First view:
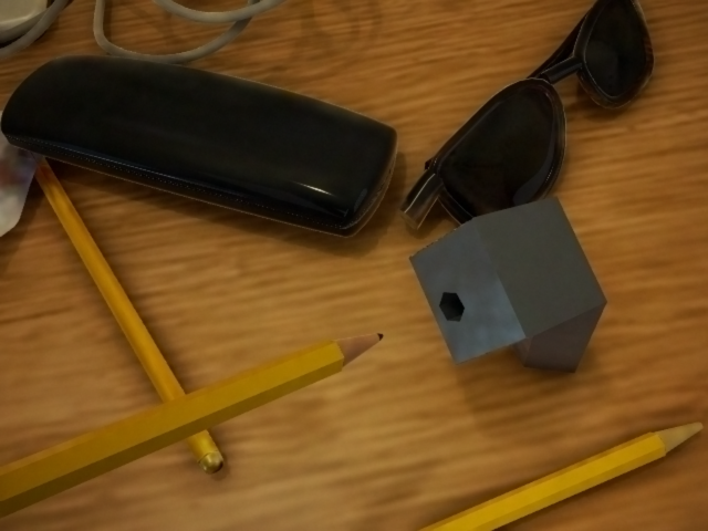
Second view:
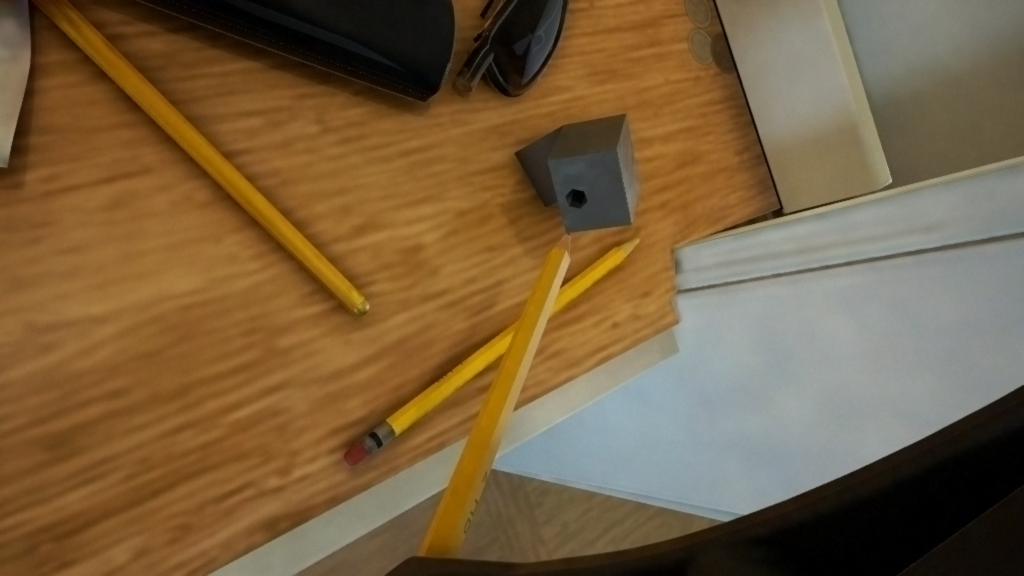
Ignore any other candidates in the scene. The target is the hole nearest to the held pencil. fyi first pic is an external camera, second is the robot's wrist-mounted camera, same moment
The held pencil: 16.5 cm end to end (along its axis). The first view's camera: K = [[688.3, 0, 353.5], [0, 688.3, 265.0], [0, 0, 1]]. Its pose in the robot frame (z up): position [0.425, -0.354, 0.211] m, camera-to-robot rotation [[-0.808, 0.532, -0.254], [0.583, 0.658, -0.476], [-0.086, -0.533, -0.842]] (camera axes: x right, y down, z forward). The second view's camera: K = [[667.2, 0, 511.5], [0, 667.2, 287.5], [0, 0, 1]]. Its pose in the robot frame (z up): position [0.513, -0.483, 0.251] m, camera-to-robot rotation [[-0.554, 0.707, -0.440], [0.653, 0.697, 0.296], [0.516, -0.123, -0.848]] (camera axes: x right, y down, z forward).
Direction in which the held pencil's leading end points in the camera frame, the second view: [0.28, -0.58, 0.77]

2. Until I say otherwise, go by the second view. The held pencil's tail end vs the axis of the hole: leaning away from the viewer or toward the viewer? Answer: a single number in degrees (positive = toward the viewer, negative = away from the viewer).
-2

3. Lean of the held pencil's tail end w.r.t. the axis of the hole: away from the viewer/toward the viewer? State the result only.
Away
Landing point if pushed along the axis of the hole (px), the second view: [580, 199]
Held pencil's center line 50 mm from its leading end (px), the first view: [185, 416]
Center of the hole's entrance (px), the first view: [451, 306]
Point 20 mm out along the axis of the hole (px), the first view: [396, 327]

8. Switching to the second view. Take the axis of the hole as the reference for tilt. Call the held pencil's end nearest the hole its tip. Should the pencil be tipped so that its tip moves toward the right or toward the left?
Its tip should move toward the left.
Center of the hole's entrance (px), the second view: [576, 198]
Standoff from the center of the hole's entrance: 25.9 mm
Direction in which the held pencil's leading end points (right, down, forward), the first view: [0.77, -0.24, 0.59]
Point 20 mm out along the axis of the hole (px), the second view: [567, 224]
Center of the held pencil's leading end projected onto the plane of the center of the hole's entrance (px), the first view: [456, 307]
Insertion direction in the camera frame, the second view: [0.24, -0.56, 0.79]
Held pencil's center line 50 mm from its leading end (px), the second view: [531, 324]
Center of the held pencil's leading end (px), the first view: [382, 335]
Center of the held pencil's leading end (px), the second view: [568, 234]
